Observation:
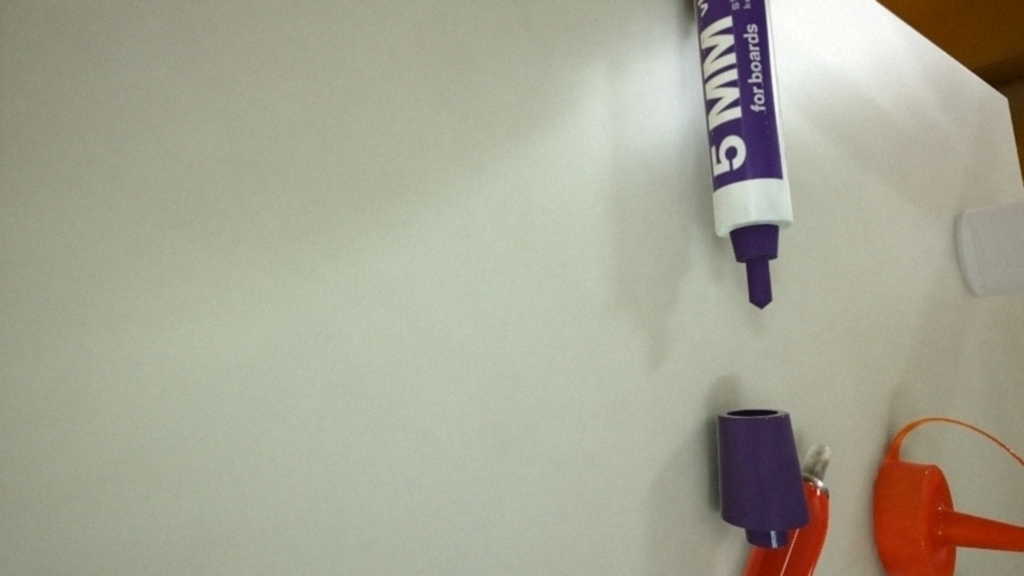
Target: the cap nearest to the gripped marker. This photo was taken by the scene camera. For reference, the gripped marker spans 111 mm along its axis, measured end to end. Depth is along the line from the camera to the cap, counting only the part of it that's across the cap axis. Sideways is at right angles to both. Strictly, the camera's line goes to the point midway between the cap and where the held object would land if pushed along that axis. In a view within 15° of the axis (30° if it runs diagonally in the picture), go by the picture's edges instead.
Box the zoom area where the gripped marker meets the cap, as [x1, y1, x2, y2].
[600, 160, 950, 510]
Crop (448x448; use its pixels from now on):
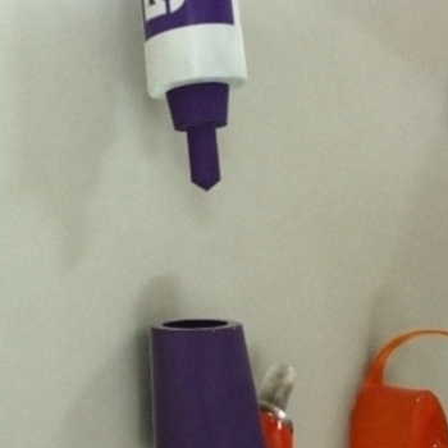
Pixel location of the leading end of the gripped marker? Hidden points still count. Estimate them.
(207, 191)
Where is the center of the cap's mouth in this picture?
(194, 323)
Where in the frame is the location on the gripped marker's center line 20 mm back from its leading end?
(196, 84)
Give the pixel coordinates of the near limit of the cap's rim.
(194, 328)
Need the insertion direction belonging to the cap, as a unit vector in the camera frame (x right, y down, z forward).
[0.08, 0.99, -0.10]
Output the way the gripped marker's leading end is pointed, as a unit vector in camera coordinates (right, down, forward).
[0.03, 0.99, -0.16]
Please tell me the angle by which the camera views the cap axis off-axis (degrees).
82
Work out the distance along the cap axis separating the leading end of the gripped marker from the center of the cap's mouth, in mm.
24
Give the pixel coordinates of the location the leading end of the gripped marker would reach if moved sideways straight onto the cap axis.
(179, 194)
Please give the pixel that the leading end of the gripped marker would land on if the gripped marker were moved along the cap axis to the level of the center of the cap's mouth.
(223, 324)
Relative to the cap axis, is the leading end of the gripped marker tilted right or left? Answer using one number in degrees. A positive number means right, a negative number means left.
-1
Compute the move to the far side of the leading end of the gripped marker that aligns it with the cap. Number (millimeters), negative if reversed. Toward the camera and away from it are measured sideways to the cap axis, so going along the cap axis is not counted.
+1
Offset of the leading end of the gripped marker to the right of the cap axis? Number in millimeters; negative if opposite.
+5
